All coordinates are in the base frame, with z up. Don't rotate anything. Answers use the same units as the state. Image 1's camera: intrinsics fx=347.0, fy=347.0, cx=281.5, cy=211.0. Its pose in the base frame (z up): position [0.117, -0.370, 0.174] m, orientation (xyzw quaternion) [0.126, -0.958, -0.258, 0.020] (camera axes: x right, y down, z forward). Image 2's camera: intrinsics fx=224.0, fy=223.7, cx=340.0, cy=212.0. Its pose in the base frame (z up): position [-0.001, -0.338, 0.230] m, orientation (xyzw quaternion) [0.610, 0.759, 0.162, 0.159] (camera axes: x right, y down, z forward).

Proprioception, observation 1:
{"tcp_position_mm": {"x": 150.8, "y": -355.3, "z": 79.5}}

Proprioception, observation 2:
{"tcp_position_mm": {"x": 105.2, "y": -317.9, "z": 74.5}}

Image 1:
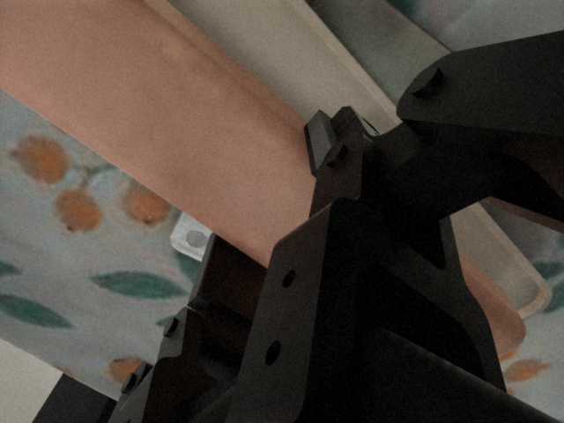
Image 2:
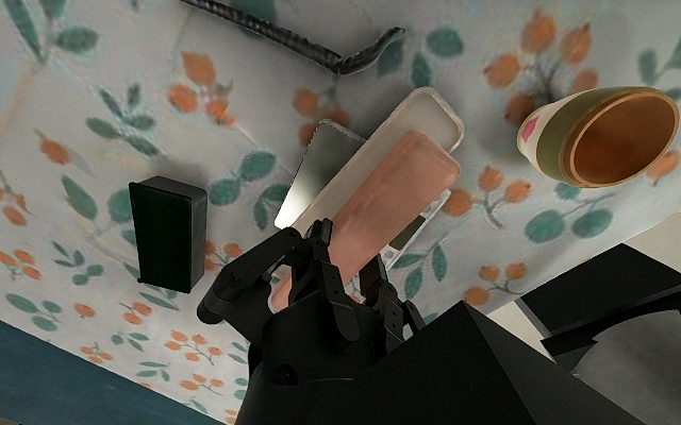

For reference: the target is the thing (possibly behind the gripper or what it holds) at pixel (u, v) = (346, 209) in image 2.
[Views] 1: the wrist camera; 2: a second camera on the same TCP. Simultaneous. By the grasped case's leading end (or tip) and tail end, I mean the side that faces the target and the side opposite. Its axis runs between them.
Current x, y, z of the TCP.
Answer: {"x": 105.2, "y": -317.9, "z": 74.5}

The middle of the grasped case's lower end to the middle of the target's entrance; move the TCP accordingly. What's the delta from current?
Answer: {"x": -24.9, "y": -6.6, "z": -4.4}
